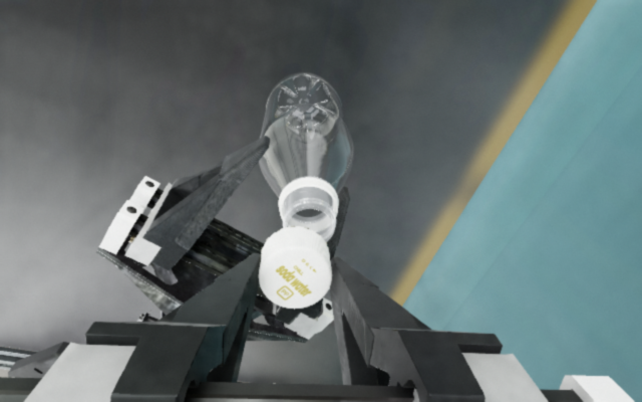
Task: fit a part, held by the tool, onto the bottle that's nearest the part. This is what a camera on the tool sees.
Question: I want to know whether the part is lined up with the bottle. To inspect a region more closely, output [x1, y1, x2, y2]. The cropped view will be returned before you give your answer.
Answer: [230, 180, 370, 320]
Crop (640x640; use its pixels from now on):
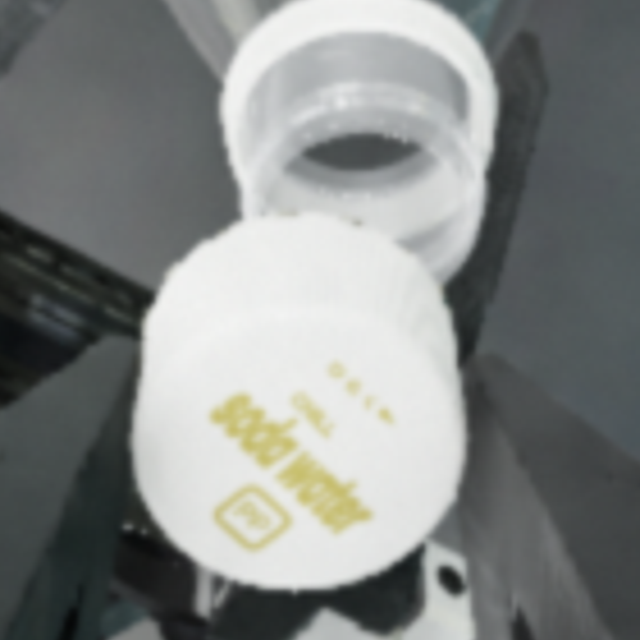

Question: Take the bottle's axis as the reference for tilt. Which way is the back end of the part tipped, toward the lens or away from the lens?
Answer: Toward the lens

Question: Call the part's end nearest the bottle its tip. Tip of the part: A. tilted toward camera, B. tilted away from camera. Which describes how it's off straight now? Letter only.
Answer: B

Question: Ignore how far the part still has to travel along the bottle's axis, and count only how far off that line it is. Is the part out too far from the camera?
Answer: Yes

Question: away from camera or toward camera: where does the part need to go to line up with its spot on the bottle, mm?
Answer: toward camera, 3.2 mm

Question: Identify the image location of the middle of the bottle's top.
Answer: [365, 220]

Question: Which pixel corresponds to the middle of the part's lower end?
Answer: [300, 350]

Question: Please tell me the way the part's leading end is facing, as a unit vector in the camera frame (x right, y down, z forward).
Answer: [-0.07, -0.38, 0.92]

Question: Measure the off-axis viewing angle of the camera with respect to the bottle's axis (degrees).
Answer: 36

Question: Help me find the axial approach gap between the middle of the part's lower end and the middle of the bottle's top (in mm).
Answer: 16.8

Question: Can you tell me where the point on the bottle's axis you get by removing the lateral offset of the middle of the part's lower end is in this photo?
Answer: [370, 322]

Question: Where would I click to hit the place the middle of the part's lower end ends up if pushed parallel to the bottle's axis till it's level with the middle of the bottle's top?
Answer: [300, 246]
